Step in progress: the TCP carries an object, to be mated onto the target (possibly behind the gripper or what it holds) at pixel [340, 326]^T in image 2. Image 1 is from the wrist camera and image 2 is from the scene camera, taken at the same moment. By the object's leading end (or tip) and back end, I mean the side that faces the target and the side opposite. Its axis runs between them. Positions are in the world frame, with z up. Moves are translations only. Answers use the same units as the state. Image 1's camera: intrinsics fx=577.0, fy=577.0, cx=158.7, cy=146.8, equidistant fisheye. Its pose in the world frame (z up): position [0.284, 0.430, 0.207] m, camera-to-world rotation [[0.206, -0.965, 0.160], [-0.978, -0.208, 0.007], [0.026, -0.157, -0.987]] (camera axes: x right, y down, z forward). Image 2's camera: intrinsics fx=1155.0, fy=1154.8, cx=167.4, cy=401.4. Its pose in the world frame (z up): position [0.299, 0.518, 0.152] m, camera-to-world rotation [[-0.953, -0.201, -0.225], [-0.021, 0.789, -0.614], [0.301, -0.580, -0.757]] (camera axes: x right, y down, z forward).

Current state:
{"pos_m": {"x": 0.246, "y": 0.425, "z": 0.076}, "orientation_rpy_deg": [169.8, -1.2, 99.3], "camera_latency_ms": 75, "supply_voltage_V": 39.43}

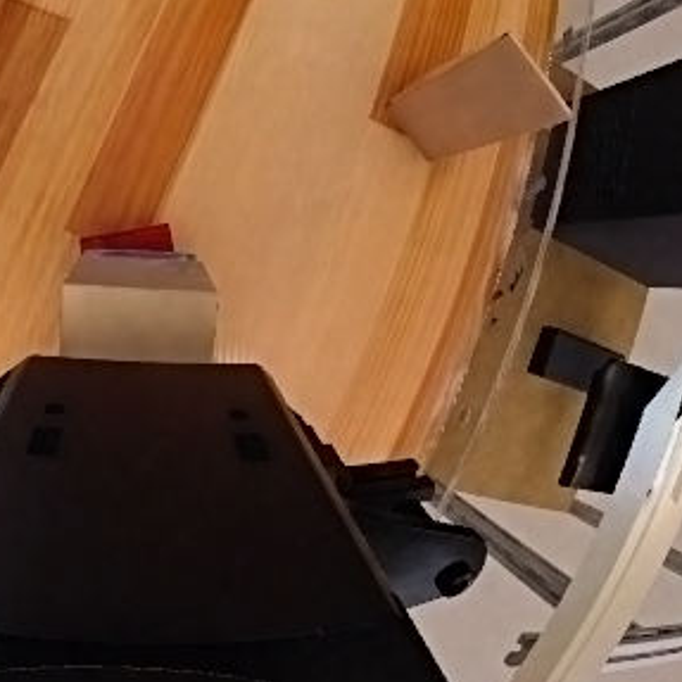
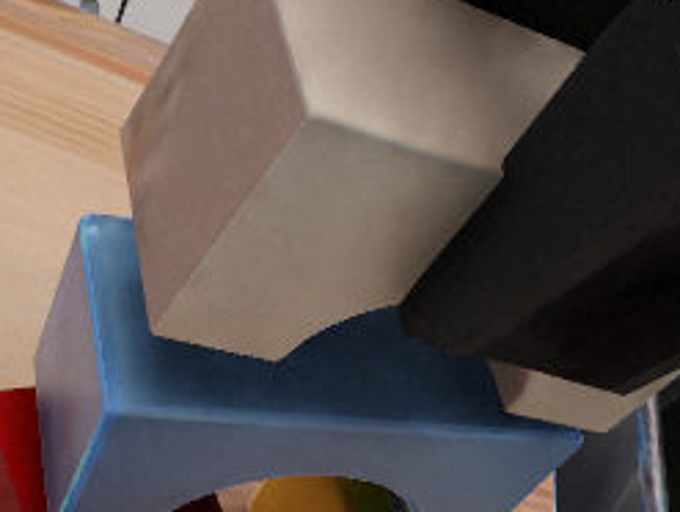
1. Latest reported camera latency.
75 ms

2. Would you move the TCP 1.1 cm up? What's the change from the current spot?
{"x": 0.000, "y": 0.000, "z": 0.011}

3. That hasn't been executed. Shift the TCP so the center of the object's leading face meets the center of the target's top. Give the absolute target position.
{"x": 0.247, "y": 0.425, "z": 0.069}
